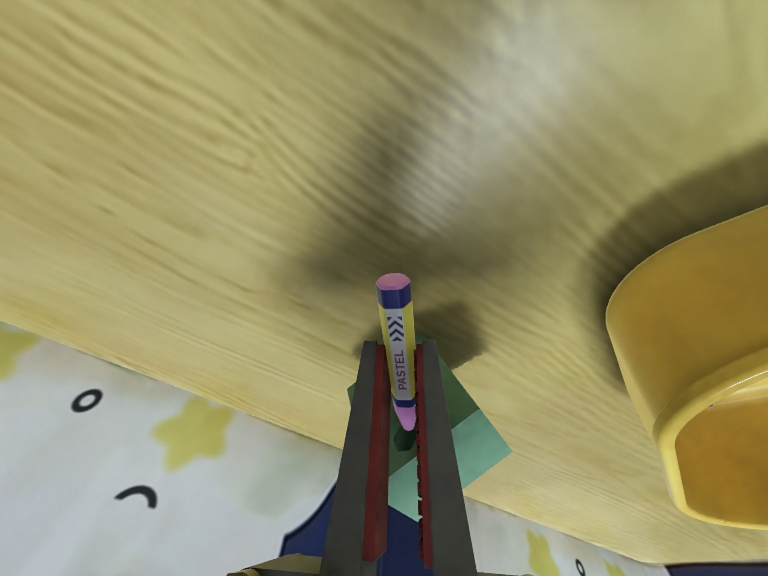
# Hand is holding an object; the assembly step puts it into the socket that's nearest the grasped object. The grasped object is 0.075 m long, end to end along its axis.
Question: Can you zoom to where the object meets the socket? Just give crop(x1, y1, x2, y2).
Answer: crop(310, 310, 480, 480)
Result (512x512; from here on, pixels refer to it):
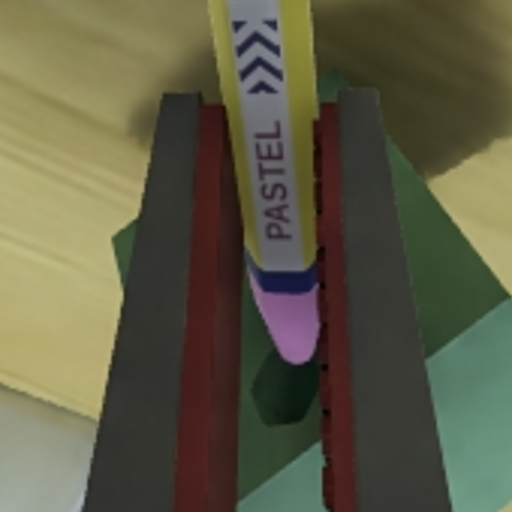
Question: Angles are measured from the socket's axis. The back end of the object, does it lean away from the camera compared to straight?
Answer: No
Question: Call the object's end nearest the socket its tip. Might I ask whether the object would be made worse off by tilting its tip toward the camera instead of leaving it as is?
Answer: No
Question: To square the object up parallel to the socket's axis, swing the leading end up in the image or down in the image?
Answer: Up
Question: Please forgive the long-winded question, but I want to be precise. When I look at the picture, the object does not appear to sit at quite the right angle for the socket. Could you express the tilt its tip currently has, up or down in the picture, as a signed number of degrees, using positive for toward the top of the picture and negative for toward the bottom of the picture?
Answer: -23.3°
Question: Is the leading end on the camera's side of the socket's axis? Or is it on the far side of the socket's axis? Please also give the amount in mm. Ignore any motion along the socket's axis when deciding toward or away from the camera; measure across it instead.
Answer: Camera's side, 0.8 mm
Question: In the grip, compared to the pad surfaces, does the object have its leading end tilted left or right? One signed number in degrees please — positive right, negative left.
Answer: -0.1
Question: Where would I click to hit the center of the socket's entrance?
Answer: (285, 384)
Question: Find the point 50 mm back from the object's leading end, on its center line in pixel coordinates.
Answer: (268, 90)
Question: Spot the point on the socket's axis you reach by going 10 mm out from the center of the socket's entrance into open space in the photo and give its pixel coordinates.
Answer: (250, 355)
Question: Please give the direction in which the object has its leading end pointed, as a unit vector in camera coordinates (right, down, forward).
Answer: [0.11, 0.88, 0.47]
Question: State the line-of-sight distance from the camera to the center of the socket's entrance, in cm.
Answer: 14.0 cm
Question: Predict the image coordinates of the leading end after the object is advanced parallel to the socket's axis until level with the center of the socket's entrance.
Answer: (307, 359)
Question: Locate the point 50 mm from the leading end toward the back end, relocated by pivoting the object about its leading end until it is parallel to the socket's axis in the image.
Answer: (93, 163)
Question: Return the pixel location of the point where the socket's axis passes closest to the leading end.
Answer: (274, 375)
